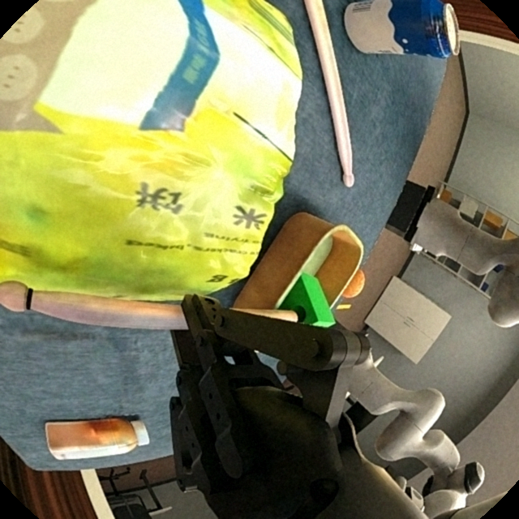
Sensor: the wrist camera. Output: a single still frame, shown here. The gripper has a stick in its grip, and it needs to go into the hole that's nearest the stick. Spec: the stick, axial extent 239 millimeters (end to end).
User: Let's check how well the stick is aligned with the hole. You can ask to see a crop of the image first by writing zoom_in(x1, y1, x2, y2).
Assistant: zoom_in(240, 260, 340, 360)
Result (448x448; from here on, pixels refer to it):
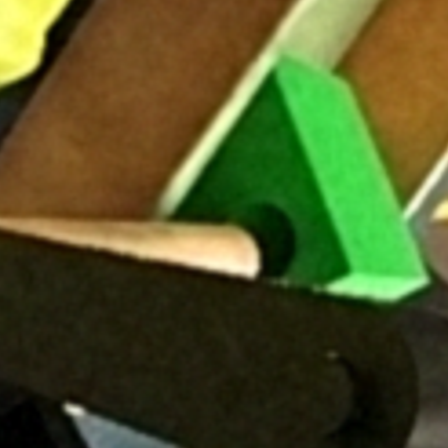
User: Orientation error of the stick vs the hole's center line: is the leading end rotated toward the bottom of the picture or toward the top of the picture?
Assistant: up
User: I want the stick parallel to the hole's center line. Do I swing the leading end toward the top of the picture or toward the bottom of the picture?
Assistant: down
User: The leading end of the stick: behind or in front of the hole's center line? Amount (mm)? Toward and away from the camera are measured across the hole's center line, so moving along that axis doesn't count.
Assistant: 1.1 mm behind
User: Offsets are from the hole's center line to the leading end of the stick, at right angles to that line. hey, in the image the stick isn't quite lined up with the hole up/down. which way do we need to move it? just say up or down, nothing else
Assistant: up
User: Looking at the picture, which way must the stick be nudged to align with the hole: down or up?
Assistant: Up
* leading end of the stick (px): (237, 259)
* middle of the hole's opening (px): (256, 245)
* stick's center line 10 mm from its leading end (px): (213, 259)
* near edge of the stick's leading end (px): (261, 262)
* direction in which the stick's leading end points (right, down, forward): [0.64, 0.19, 0.74]
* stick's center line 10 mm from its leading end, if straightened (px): (214, 256)
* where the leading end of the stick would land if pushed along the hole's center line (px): (250, 260)
